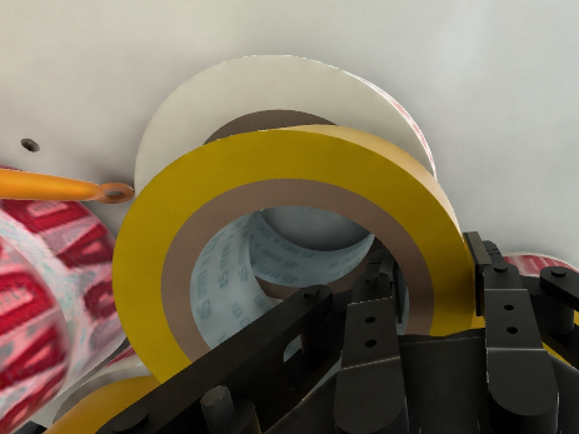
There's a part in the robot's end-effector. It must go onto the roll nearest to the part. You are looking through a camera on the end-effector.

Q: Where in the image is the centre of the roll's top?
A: x=293, y=213

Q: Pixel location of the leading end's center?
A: x=332, y=258

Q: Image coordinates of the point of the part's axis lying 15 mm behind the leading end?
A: x=323, y=272

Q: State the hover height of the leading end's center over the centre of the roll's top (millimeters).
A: 1.9

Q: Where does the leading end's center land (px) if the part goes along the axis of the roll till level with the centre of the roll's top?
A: x=333, y=256

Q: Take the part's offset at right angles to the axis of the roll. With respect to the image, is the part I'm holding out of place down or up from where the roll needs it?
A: down

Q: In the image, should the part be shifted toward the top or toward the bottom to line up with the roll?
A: Toward the top

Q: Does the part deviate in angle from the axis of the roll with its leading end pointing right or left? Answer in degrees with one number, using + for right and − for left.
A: -0.8

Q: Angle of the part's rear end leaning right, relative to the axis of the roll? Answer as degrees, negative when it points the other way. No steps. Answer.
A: 0.8

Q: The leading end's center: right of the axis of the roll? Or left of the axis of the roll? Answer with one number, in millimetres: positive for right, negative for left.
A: 16.4

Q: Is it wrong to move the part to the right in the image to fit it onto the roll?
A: Yes
